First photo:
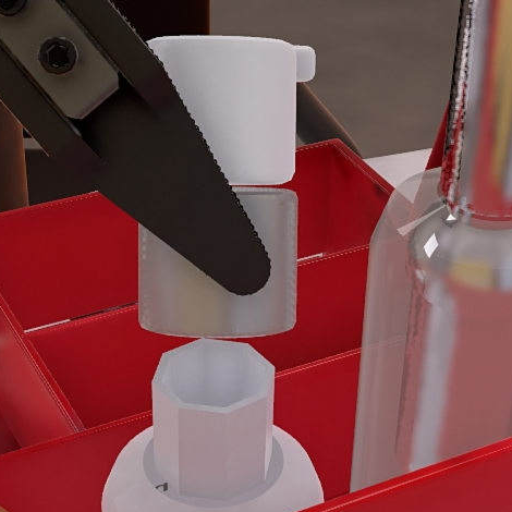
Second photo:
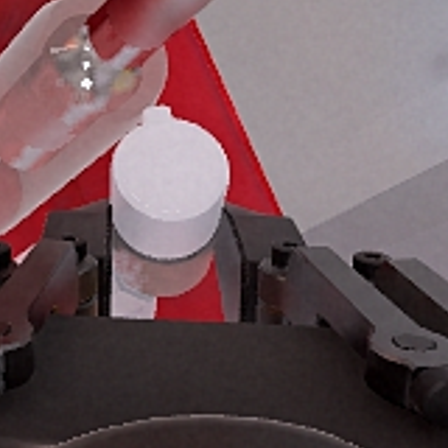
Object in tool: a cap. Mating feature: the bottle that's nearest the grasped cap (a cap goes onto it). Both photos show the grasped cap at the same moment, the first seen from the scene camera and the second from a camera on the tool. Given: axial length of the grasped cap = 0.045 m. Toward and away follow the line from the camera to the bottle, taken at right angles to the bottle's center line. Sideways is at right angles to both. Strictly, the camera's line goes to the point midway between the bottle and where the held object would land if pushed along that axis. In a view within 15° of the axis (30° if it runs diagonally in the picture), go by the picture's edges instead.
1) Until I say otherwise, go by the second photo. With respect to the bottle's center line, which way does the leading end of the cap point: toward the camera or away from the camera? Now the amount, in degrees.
Away, 23.0°
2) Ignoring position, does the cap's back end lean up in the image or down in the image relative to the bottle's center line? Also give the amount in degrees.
Up, 16.4°
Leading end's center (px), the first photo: (217, 327)
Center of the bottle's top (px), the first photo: (213, 374)
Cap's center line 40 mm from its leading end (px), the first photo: (219, 72)
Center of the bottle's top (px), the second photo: (141, 261)
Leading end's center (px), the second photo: (159, 248)
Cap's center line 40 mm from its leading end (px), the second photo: (169, 177)
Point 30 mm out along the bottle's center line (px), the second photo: (208, 222)
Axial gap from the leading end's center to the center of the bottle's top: 9.3 mm
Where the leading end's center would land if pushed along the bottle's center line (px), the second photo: (140, 259)
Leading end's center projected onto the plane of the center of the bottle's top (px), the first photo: (217, 373)
